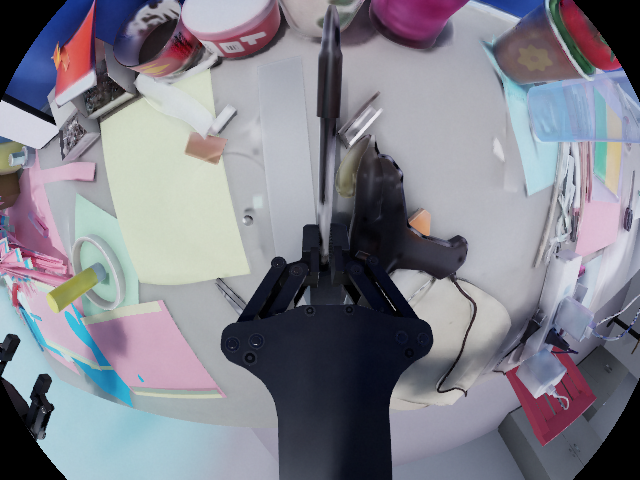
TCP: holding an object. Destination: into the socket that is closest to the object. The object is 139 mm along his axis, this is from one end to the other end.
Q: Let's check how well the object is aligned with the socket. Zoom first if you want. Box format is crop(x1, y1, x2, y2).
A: crop(270, 200, 370, 300)
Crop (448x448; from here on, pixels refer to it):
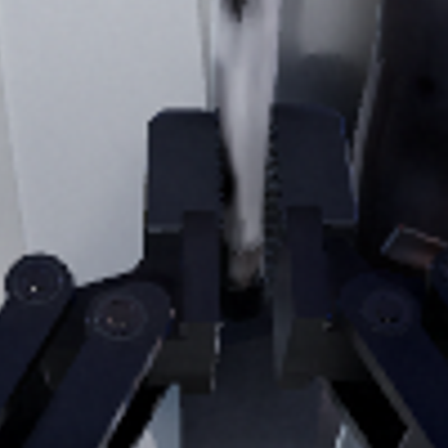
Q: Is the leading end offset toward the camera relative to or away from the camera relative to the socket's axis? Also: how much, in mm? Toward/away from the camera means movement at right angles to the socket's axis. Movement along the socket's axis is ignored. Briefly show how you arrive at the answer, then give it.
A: Leading end at [235, 275], socket at [238, 299]
Gap along the axis ≈ 7.6 mm
Pushed straight in, it lands at [233, 314]
Its miss has a component of 14.5 px toward the camera
Scale that way ≈ 4.83 px/mm
Offset = 14.5 / 4.83 = 3.0 mm
Final answer: 3.0 mm toward
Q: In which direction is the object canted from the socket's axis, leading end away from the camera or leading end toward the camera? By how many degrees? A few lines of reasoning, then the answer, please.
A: If it were straight, the object would be seen about 47° from end-on
It's seen about 47° from end-on
Its rear end leans 47 - 47 = 0°
Final answer: 0°
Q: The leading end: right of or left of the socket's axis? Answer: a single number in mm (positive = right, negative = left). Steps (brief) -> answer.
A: Leading end at [235, 275], socket at [238, 299]
Gap along the axis ≈ 7.6 mm
Pushed straight in, it lands at [233, 314]
Its miss has a component of 3.7 px left
Scale that way ≈ 6.85 px/mm
Offset = 3.7 / 6.85 = 0.5 mm
Final answer: -0.5
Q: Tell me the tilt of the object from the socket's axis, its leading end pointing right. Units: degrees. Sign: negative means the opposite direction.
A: 0
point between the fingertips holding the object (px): [239, 113]
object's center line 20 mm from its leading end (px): [240, 161]
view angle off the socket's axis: 45°
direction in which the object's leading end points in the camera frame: [-0.02, 0.79, 0.61]
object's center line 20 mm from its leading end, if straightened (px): [239, 162]
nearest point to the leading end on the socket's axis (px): [239, 261]
